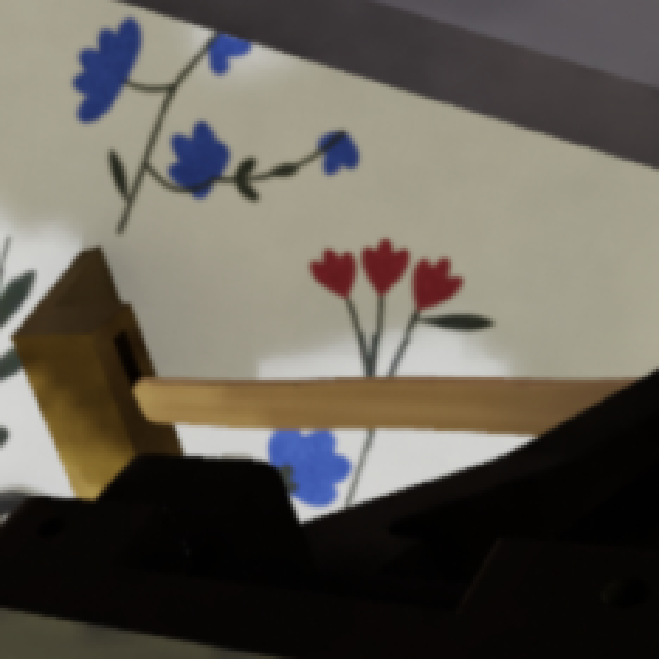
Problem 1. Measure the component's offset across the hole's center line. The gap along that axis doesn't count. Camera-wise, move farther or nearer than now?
Farther
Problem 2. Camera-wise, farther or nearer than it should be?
Nearer
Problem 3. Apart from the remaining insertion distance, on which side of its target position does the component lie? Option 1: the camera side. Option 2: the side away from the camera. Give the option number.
1
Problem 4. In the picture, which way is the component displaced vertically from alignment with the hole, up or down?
Down
